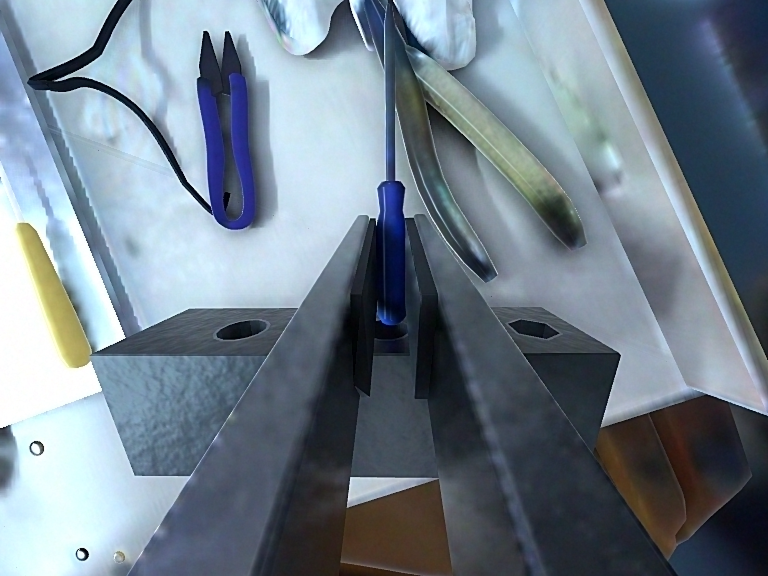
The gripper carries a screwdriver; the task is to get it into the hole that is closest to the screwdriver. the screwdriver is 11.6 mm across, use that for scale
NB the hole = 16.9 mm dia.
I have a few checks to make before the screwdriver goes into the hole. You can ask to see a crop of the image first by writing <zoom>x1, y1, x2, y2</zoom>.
<zoom>320, 200, 480, 360</zoom>
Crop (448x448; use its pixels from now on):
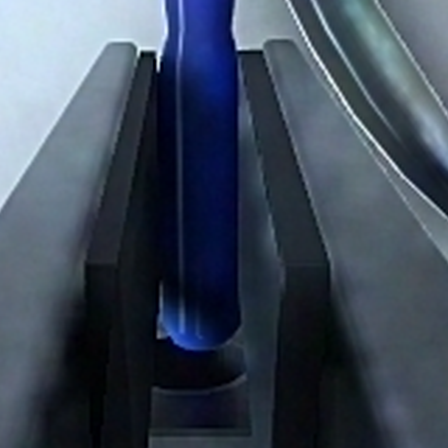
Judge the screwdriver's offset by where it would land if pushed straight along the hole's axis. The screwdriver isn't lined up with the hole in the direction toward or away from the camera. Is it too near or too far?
Too far
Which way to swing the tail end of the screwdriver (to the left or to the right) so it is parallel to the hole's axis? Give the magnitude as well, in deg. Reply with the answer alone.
0°
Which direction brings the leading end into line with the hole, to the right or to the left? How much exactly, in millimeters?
2 mm left
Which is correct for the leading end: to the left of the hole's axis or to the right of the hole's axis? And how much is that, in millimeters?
2 mm right
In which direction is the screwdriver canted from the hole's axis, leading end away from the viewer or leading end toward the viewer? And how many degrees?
1° away
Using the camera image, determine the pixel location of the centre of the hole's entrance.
(185, 360)
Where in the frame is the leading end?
(201, 338)
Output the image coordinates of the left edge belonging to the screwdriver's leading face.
(166, 338)
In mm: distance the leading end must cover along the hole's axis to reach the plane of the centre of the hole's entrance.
1 mm
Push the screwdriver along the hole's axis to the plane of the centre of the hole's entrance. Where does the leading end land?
(201, 343)
